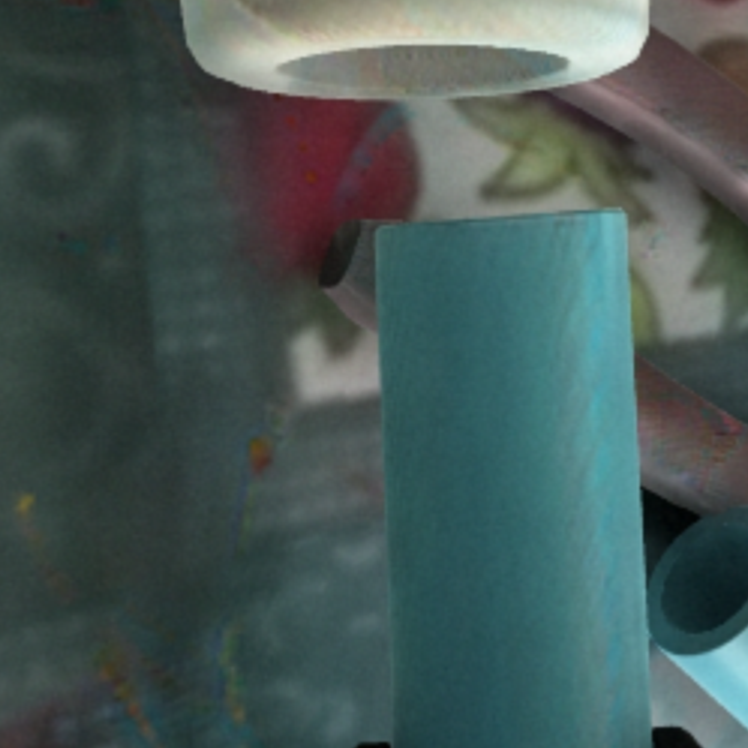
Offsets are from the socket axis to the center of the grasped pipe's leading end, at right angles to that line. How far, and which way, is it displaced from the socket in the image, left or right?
5.6 mm right

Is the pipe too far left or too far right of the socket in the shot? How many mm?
Right, 5.6 mm

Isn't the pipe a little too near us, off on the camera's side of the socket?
No

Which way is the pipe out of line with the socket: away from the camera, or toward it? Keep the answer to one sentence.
It is out of line away from the camera.

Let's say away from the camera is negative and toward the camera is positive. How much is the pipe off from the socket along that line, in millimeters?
-7.0 mm
